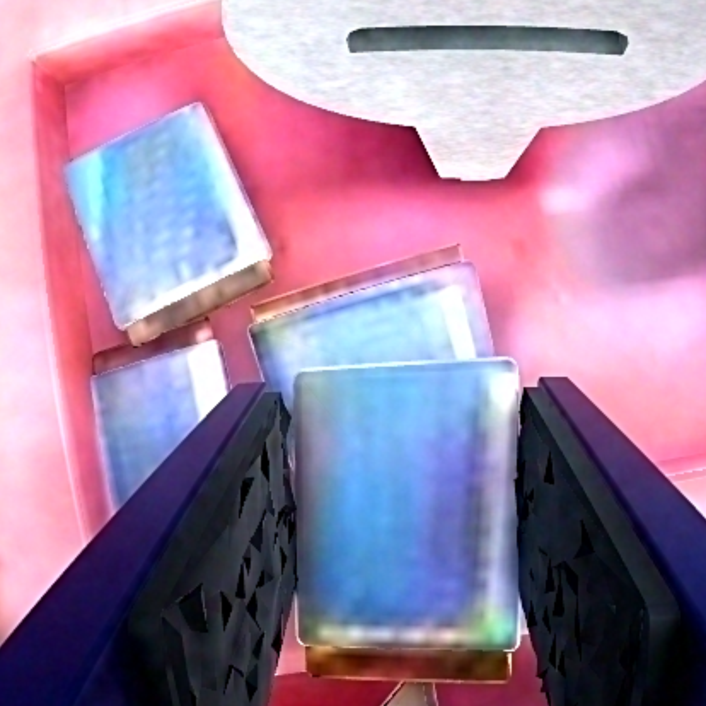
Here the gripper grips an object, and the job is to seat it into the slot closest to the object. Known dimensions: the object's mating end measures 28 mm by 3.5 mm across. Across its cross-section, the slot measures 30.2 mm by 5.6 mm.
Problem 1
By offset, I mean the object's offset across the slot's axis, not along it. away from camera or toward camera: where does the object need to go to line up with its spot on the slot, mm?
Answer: toward camera, 18 mm
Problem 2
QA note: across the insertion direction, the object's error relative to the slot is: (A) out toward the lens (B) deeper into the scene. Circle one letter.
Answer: B
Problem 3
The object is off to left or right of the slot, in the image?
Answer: Left
